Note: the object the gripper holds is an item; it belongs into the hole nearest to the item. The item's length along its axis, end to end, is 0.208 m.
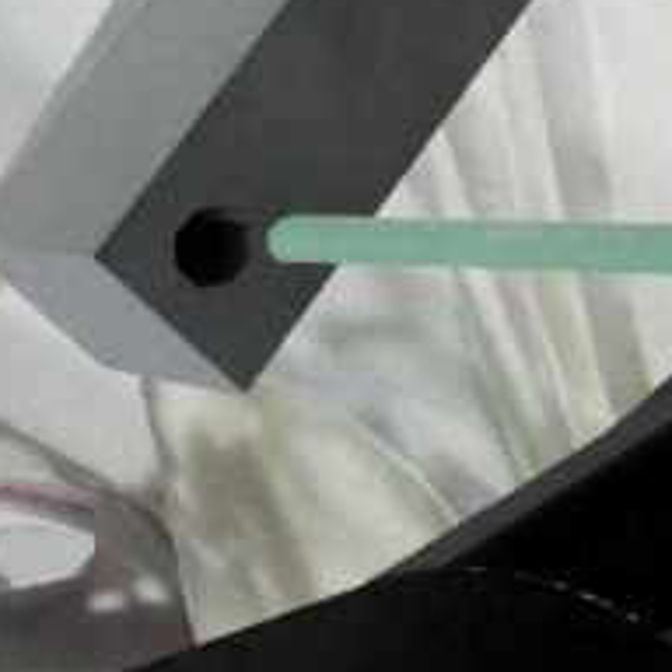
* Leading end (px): (288,237)
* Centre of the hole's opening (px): (213,245)
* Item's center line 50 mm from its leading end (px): (481,245)
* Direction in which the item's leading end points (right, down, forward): [-0.37, -0.02, 0.93]
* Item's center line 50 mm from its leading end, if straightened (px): (542,260)
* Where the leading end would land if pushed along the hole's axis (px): (218,231)
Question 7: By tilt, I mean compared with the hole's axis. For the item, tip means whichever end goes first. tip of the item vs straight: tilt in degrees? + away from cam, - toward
+8°
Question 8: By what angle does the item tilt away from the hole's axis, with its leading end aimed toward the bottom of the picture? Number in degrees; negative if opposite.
1
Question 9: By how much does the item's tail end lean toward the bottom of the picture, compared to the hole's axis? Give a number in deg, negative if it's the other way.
-1
